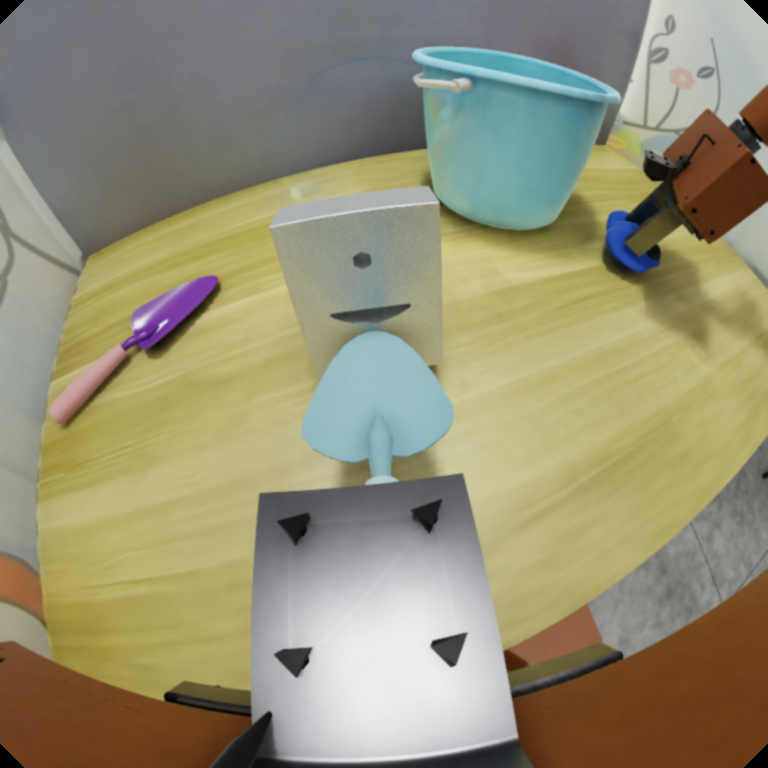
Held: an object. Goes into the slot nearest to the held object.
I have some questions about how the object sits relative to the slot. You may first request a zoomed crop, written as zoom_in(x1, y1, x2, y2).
zoom_in(230, 300, 490, 560)
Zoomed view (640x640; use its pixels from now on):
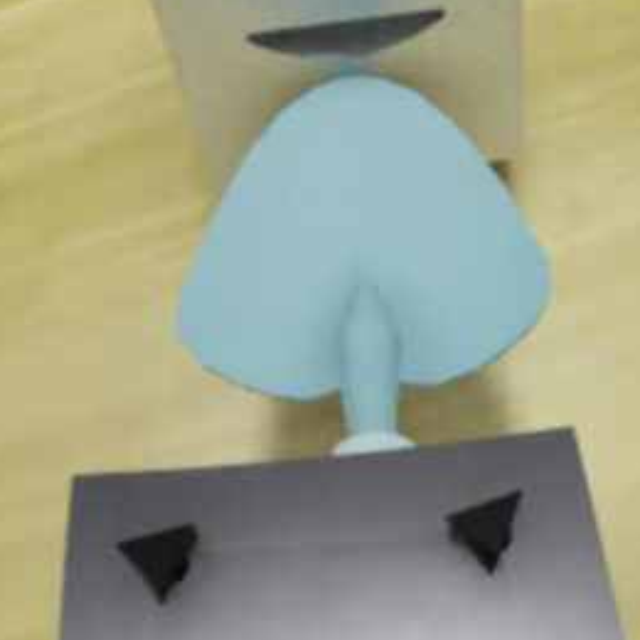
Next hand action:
Shift the object 12.1 mm to the near side. Then push it straight in.
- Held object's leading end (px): (348, 79)
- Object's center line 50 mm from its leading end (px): (360, 230)
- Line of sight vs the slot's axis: 35°
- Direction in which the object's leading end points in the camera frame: [-0.07, -0.73, 0.68]
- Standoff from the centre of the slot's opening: 0.3 mm
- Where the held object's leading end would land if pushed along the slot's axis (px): (348, 79)
